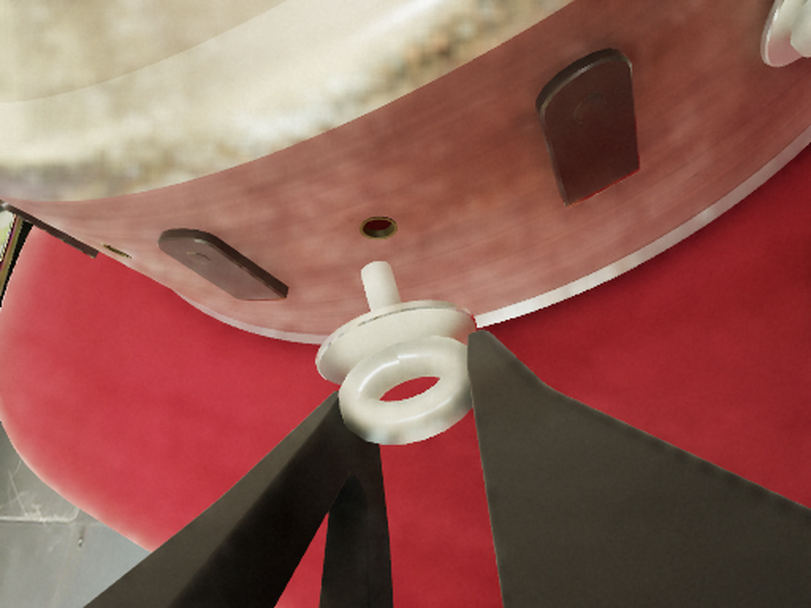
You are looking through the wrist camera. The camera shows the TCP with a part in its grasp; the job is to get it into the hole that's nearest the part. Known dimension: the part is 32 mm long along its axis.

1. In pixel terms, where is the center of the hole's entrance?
(378, 229)

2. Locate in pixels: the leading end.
(375, 270)

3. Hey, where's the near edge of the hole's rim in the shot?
(378, 220)

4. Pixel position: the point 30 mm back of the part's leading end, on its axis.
(420, 428)

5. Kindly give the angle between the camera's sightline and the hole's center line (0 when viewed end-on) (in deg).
55 degrees

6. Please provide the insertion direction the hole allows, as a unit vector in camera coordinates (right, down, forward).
[-0.07, -0.89, 0.45]

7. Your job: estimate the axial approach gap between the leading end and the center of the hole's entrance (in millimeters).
14.5 mm

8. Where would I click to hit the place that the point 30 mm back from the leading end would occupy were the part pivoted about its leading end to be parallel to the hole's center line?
(383, 437)

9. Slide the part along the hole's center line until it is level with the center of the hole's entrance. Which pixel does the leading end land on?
(372, 205)

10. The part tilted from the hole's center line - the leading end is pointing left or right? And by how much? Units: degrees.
left, 11 degrees

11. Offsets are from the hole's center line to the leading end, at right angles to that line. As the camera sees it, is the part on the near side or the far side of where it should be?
the near side

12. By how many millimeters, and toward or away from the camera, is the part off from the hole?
8.0 mm toward the camera.

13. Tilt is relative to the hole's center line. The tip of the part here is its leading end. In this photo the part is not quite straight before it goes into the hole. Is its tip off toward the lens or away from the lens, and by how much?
Away from the lens, 4°

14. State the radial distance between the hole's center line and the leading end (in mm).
8.1 mm

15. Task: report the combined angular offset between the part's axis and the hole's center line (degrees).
12 degrees
